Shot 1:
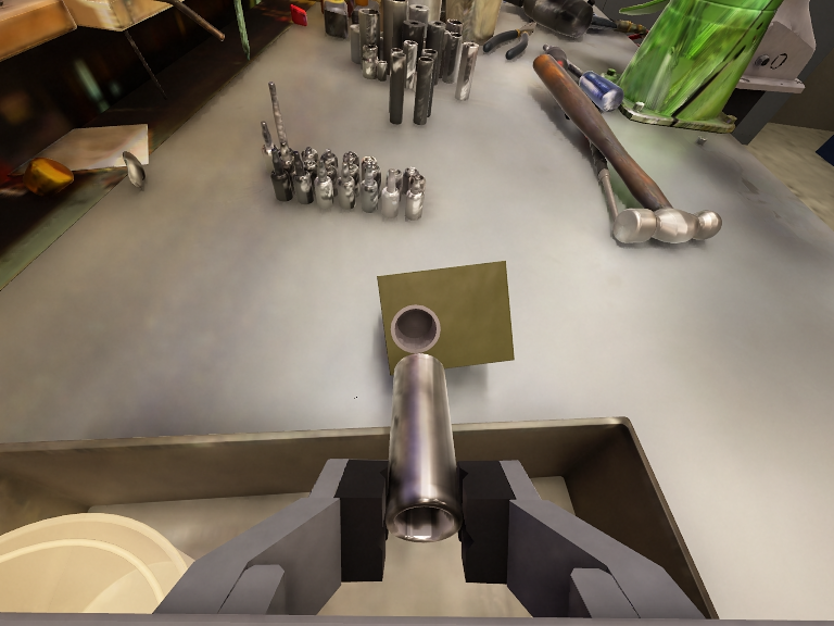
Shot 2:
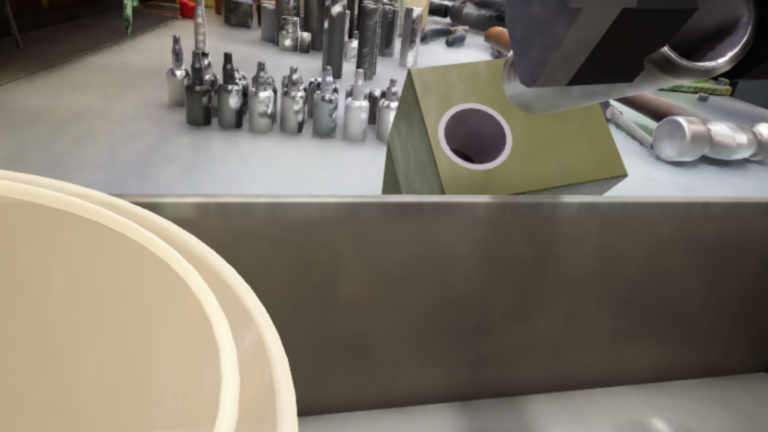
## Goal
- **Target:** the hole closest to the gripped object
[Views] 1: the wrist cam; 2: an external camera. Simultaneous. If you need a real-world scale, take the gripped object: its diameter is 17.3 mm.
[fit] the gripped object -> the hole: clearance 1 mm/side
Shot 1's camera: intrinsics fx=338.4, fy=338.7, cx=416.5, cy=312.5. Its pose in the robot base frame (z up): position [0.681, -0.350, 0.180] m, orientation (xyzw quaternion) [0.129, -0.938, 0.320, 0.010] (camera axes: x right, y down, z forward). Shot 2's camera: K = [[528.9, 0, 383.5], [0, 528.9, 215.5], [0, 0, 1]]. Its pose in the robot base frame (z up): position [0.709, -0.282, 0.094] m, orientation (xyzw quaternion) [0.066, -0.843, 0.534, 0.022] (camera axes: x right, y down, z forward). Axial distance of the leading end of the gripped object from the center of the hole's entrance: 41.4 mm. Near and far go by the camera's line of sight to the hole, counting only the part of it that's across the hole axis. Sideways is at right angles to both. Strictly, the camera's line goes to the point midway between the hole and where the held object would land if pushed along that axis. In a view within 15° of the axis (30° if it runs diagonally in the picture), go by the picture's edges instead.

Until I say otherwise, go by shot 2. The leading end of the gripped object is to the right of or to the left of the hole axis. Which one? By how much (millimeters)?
Right, 5.2 mm
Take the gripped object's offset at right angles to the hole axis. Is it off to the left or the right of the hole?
right
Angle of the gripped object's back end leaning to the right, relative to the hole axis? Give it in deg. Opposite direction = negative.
+15
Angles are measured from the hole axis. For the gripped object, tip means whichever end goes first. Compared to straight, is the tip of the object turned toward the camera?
No
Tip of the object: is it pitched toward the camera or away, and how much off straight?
Away, 20°
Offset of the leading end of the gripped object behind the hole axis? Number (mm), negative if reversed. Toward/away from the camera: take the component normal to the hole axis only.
-5.9
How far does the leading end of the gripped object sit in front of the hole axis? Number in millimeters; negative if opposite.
+5.9
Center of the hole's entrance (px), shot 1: [415, 329]
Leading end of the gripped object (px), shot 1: [419, 371]
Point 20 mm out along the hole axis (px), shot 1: [416, 337]
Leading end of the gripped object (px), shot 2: [537, 77]
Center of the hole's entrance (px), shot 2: [475, 135]
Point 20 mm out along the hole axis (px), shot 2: [497, 99]
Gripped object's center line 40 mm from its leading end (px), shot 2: [655, 30]
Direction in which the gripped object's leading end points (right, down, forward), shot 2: [-0.16, -0.08, 0.98]
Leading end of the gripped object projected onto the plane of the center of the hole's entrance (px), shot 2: [480, 159]
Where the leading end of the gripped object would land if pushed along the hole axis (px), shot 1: [416, 345]
